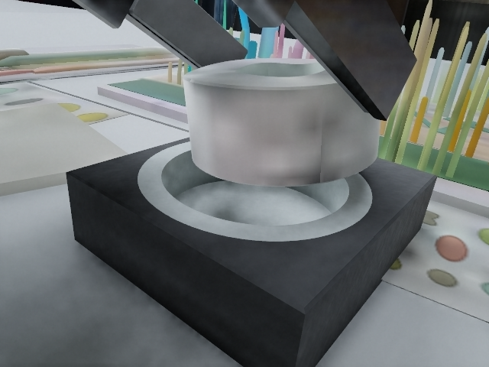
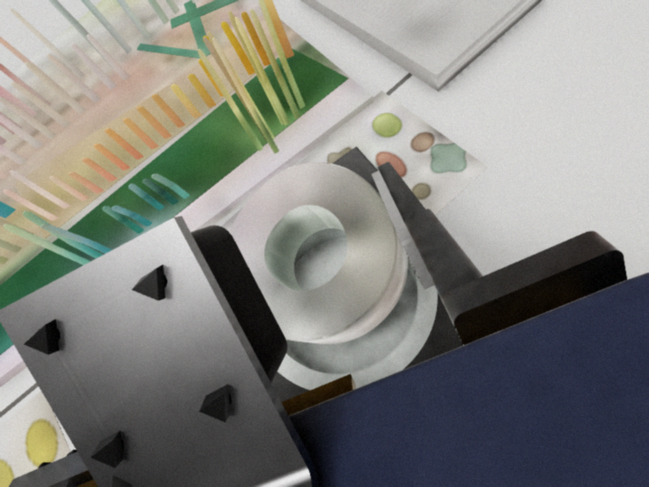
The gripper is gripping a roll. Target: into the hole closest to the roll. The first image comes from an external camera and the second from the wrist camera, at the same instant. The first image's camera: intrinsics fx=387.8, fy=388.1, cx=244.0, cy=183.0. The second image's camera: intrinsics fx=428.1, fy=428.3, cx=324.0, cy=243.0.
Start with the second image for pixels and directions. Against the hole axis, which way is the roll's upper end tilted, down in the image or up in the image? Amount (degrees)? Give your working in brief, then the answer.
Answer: Bottom at (329, 264)
20 mm back along its center line: (313, 253)
If it were straight, that would be at (316, 247)
The difference has a component of 5.5 px down in the image
At about 2.45 px/mm, that's 5.5 / 2.45 = 2.2 mm
Its upper end leans asin(2.2 / 20) = 6° that way, so its bottom points up in the image
Answer: down, 6°
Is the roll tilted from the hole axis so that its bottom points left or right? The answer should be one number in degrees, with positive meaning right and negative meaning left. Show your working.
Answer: Bottom at (329, 264)
20 mm back along its center line: (313, 253)
If it were straight, that would be at (316, 247)
The difference has a component of 3.8 px left
At about 2.55 px/mm, that's 3.8 / 2.55 = 1.5 mm
Its upper end leans asin(1.5 / 20) = 4° that way, so its bottom points right
Answer: 4
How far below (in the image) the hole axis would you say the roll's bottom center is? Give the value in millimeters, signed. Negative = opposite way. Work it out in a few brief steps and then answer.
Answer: Bottom at (329, 264), hole at (338, 293)
Gap along the axis ≈ 8.8 mm
Pushed straight in, it lands at (333, 270)
Its miss has a component of 22.9 px up in the image
Scale that way ≈ 2.2 px/mm
Offset = 22.9 / 2.2 = 10.4 mm
Answer: -10.4
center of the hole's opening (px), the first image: (255, 175)
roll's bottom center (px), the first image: (282, 150)
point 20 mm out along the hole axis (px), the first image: (261, 122)
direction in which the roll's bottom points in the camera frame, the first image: [0.05, 0.91, 0.40]
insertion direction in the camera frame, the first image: [-0.08, 0.90, 0.43]
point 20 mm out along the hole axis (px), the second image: (327, 279)
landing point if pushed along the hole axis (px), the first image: (280, 172)
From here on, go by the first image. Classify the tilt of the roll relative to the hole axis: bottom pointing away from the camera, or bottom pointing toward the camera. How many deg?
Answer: toward, 1°
